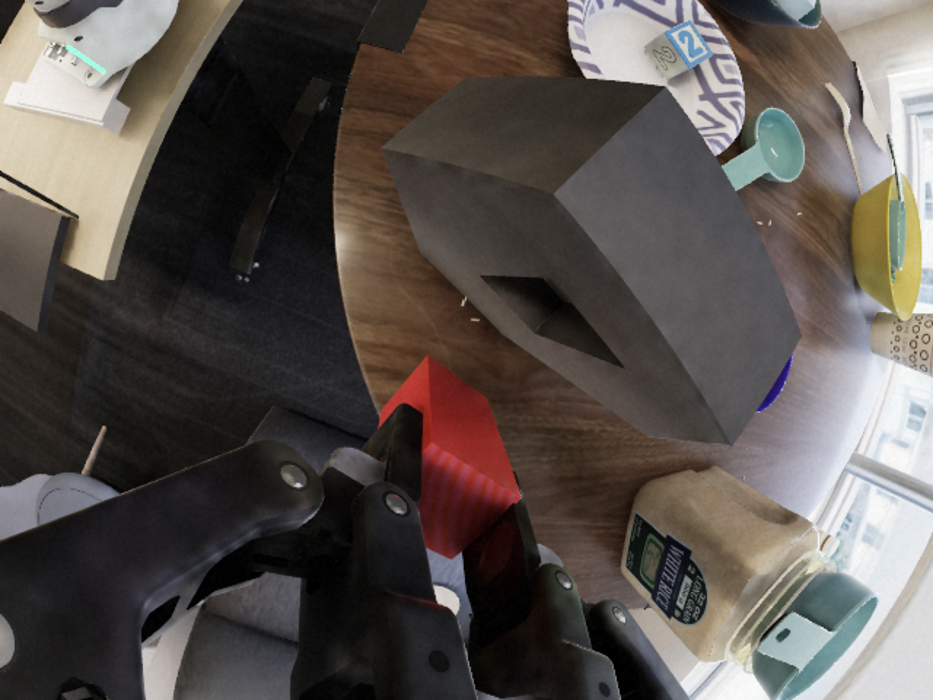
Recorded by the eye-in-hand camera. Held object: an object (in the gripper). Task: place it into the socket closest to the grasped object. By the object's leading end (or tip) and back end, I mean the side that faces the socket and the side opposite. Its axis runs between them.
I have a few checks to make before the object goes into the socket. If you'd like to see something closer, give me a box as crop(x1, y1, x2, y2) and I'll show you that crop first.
crop(340, 200, 700, 560)
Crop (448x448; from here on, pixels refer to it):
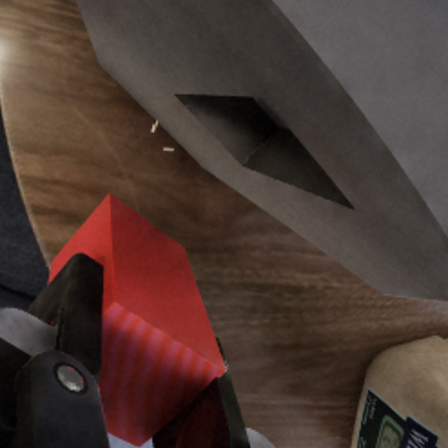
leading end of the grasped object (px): (159, 267)
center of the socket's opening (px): (249, 141)
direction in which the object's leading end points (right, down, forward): [0.64, -0.74, -0.19]
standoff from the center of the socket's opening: 37.7 mm
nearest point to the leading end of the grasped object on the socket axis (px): (143, 254)
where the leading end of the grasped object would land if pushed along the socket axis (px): (263, 155)
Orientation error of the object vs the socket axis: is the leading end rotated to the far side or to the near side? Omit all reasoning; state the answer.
near side
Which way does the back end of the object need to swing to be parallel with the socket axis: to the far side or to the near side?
near side
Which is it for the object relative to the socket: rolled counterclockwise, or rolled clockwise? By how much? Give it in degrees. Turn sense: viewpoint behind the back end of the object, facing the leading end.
0°
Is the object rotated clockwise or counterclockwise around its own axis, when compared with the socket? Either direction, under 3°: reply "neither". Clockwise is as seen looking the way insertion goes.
neither
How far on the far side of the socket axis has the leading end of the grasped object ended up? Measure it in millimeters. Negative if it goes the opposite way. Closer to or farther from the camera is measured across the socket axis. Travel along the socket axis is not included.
+1.4
